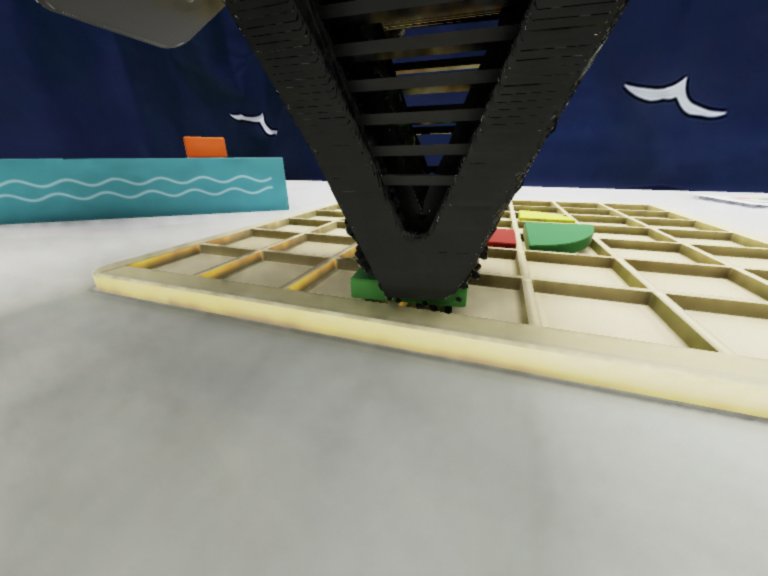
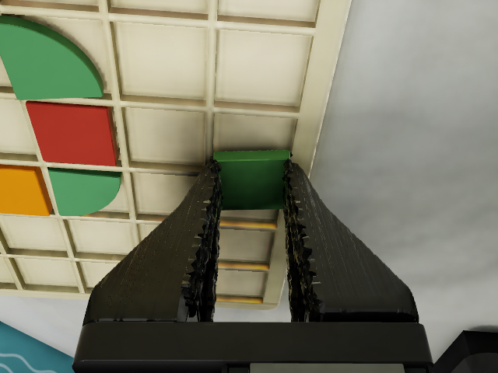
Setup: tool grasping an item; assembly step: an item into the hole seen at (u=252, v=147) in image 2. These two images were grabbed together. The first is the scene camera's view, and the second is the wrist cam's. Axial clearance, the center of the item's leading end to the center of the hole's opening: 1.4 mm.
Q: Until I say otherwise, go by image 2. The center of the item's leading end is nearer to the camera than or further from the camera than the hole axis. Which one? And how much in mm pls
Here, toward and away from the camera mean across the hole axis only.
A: 12.9 mm further

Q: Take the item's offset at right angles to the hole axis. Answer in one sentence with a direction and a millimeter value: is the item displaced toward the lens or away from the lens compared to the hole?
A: It is displaced 12.9 mm away from the lens.

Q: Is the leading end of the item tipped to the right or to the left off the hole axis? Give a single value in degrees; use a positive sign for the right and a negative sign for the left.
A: -1

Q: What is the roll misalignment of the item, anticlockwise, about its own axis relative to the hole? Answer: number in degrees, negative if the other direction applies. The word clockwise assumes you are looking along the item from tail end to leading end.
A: 6
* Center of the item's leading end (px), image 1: (414,281)
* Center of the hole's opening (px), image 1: (465,290)
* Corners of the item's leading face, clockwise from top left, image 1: (377,261), (466,267), (466,308), (350,298)
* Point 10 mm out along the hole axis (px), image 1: (469,251)
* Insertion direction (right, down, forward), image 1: [0.01, 0.92, 0.38]
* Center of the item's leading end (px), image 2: (252,176)
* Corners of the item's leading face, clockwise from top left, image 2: (213,151), (289,149), (288,199), (219,201)
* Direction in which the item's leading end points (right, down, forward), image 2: [0.00, -0.73, 0.68]
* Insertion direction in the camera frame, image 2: [0.03, -0.73, 0.69]
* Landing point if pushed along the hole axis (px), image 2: (252,173)
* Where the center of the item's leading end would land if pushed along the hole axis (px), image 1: (414,286)

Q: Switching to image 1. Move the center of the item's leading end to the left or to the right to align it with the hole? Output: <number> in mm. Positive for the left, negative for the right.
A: -12.9

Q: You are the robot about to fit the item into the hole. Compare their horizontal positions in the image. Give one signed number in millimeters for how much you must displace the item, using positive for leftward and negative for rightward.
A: -12.9 mm
